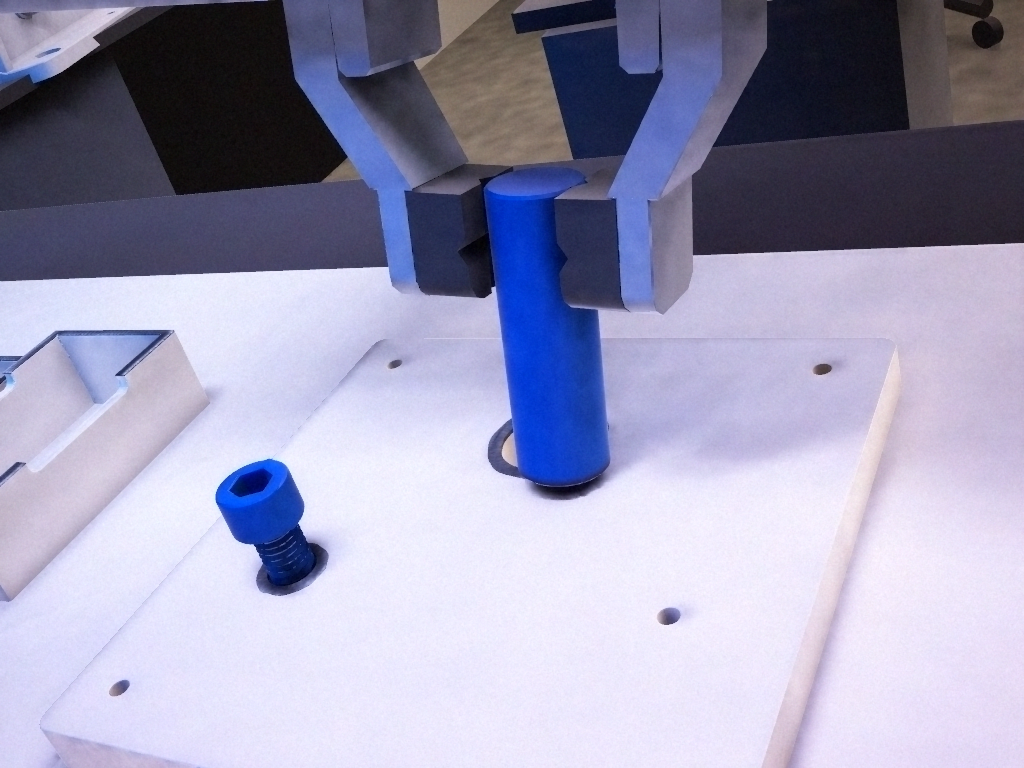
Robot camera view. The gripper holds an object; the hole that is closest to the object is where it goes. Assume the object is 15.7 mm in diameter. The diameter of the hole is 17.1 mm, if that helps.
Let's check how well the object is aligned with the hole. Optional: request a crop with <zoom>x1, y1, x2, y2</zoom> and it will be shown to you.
<zoom>290, 50, 820, 580</zoom>
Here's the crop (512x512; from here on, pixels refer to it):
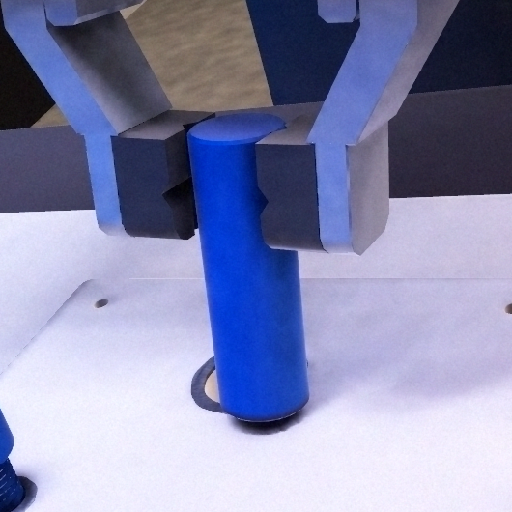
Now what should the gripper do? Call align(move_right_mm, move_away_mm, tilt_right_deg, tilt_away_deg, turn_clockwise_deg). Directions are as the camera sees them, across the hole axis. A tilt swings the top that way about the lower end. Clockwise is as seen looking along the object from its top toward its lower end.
align(-1.5, 11.7, -10, -5, 0)
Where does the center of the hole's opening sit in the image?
(248, 375)
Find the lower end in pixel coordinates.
(264, 400)
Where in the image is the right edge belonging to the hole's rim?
(293, 361)
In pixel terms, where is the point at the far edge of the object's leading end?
(257, 379)
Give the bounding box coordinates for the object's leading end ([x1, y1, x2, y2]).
[220, 378, 309, 423]
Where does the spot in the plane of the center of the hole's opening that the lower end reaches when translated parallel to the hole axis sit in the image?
(267, 408)
